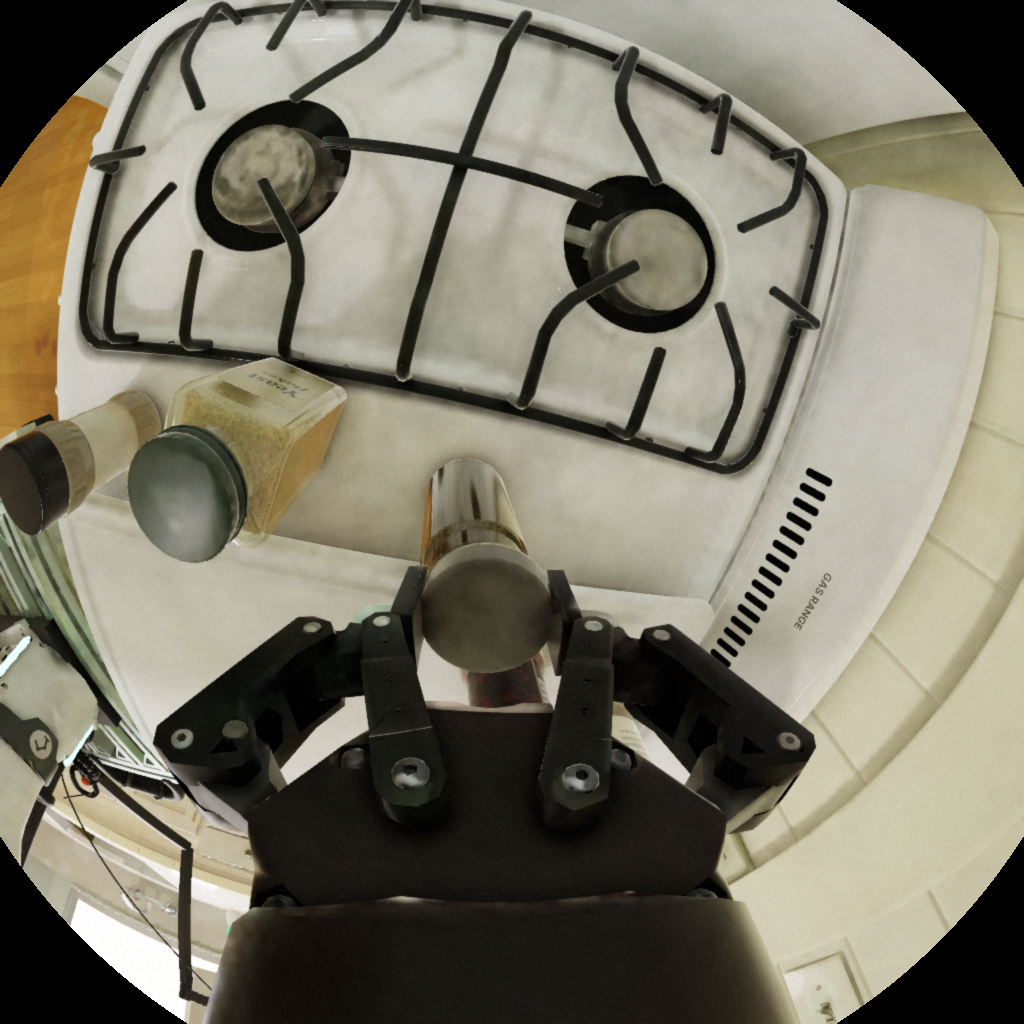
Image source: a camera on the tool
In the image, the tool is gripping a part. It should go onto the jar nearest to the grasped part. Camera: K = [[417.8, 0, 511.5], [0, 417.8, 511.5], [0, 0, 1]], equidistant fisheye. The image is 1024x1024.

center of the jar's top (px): (477, 587)
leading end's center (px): (486, 601)
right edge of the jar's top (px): (530, 579)
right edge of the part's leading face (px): (550, 594)
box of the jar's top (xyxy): [424, 541, 530, 626]
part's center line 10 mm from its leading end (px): (486, 615)
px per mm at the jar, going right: 2.7
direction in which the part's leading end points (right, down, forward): [-0.05, -0.30, 0.95]
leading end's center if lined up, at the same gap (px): (479, 601)
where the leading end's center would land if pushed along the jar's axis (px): (484, 587)
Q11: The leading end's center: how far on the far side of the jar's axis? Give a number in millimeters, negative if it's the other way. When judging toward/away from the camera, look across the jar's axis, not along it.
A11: 0.5
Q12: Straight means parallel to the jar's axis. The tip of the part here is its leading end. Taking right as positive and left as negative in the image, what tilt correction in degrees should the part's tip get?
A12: -5°
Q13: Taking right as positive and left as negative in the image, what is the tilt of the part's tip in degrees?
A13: 5°
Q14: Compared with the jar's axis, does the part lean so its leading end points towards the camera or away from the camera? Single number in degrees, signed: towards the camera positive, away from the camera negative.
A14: -9
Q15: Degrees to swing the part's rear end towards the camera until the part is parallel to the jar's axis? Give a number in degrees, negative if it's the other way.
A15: -9
